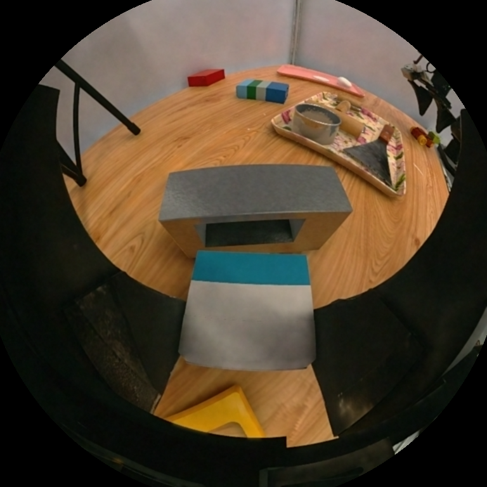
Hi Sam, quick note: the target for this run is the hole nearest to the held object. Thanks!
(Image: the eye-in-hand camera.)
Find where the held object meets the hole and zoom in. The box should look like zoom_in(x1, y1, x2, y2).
zoom_in(130, 170, 350, 390)
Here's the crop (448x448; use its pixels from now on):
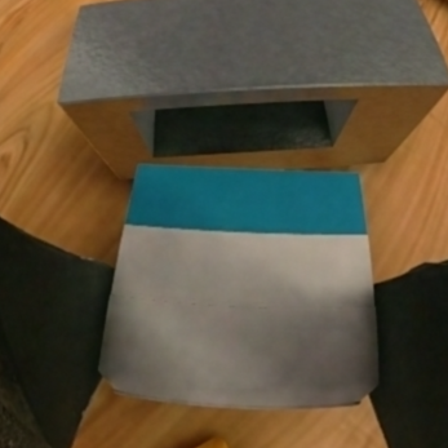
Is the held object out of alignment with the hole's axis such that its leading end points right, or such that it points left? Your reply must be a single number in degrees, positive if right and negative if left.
6
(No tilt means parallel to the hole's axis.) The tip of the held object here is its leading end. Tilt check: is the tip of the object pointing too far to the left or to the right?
right
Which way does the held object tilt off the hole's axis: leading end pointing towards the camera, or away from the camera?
away
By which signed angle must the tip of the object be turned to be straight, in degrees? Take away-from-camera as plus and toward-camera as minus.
-12°
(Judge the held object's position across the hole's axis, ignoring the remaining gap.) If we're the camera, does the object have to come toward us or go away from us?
toward us
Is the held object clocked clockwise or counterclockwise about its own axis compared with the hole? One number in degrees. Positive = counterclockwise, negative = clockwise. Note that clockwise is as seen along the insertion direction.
0
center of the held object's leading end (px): (247, 196)
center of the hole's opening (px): (244, 131)
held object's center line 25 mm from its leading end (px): (244, 273)
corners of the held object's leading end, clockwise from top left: (137, 164), (359, 172), (335, 220), (157, 213)
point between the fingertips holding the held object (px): (243, 281)
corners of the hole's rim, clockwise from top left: (128, 111), (359, 98), (332, 147), (153, 158)
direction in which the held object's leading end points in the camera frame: [0.06, -0.81, 0.59]
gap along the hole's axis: 19.2 mm
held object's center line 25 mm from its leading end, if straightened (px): (253, 276)
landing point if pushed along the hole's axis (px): (243, 141)
